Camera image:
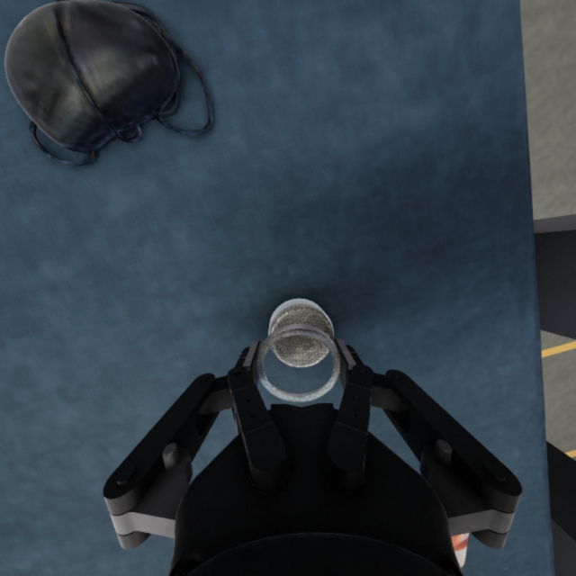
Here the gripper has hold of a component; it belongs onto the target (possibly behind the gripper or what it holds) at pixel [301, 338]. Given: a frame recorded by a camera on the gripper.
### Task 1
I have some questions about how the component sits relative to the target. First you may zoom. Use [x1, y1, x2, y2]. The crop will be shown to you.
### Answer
[220, 300, 360, 440]
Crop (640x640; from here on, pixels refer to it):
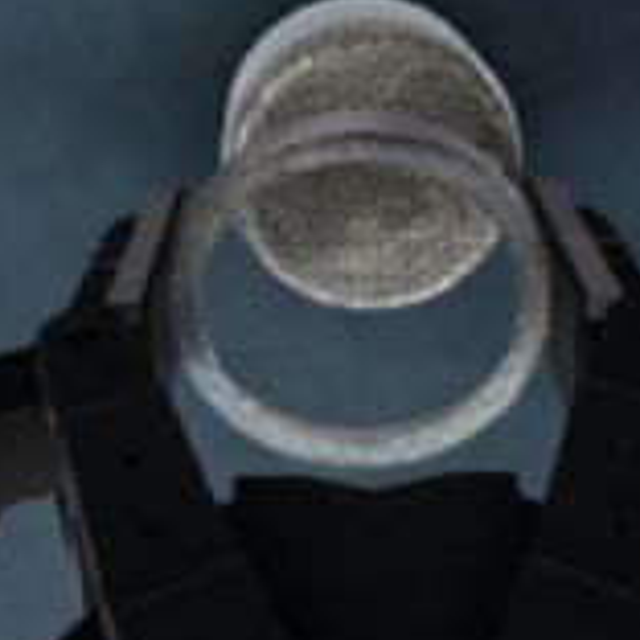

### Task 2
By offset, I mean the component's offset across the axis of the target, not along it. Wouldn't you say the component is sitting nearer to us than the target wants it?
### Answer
No

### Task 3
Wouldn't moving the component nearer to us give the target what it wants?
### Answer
Yes

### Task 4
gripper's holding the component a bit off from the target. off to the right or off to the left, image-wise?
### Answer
to the left

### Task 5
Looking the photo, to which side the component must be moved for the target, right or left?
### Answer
Right
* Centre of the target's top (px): (375, 177)
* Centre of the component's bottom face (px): (357, 279)
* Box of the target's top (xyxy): [228, 35, 520, 311]
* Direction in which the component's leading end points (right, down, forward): [0.01, -0.23, 0.97]
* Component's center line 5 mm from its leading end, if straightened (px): (360, 296)
